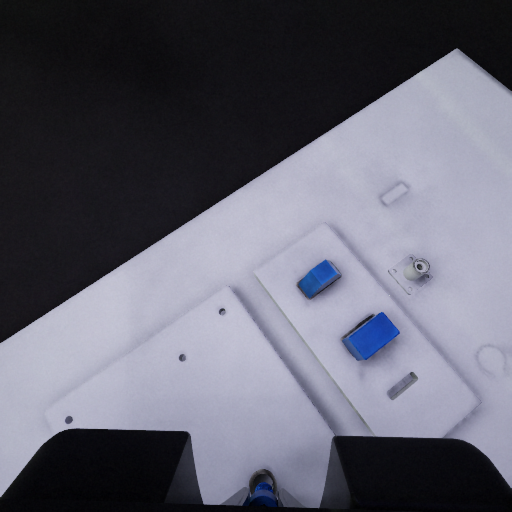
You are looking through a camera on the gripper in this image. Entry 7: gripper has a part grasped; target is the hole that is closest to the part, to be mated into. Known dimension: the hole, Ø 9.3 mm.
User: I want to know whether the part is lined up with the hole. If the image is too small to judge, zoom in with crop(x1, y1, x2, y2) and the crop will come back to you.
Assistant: crop(230, 412, 330, 512)
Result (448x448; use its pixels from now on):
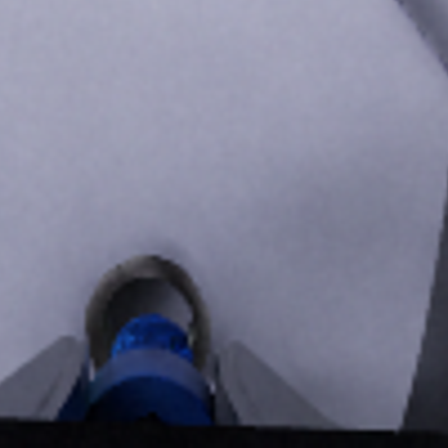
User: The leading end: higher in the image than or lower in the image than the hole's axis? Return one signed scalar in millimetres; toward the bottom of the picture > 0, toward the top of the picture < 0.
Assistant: 1.7
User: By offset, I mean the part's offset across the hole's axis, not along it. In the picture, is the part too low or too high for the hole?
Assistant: It's too low in the picture.
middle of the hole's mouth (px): [147, 329]
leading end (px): [152, 360]
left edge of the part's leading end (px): [110, 360]
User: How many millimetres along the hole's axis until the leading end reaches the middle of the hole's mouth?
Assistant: Can't tell exactly from nearly end-on: roughly 0 to 16 mm. A look from the side would settle it.
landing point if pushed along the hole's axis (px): [153, 349]
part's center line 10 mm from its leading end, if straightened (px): [149, 395]
